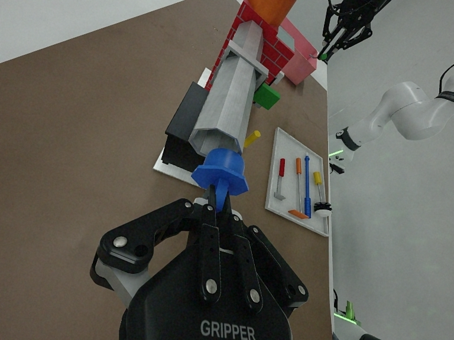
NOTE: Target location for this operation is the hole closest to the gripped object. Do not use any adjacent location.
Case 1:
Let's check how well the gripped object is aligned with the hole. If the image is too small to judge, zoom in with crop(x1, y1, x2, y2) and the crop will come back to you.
crop(170, 110, 280, 220)
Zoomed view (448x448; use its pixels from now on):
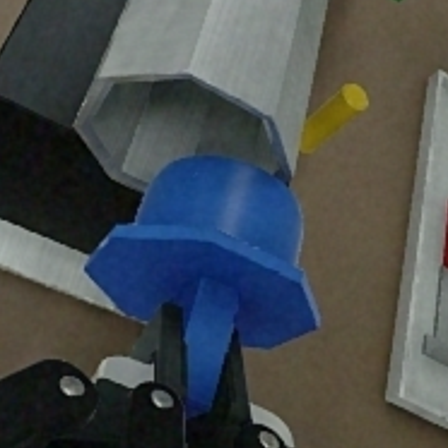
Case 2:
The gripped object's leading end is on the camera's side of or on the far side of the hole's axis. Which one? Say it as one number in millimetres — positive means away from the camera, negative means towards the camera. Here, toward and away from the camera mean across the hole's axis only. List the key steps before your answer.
Leading end at (226, 204), hole at (182, 152)
Gap along the axis ≈ 1.2 mm
Pushed straight in, it lands at (227, 200)
Its miss has a component of 34.2 px away from the camera
Scale that way ≈ 1.94 px/mm
Offset = 34.2 / 1.94 = 17.6 mm
=> 17.6
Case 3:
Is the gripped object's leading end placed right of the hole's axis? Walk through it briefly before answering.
Leading end at (226, 204), hole at (182, 152)
Gap along the axis ≈ 1.2 mm
Pushed straight in, it lands at (227, 200)
Its miss has a component of 56.2 px right
Scale that way ≈ 3.45 px/mm
Offset = 56.2 / 3.45 = 16.3 mm
=> Yes
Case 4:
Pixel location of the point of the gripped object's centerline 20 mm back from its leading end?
(211, 260)
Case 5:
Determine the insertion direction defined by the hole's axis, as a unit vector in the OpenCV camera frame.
[0.21, -0.85, 0.48]
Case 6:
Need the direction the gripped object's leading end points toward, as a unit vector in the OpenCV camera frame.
[0.22, -0.84, 0.50]
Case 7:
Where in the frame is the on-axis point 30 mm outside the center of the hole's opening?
(154, 244)
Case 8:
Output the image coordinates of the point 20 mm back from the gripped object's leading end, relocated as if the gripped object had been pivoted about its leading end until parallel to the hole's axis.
(212, 260)
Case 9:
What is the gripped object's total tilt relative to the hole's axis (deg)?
1 degree
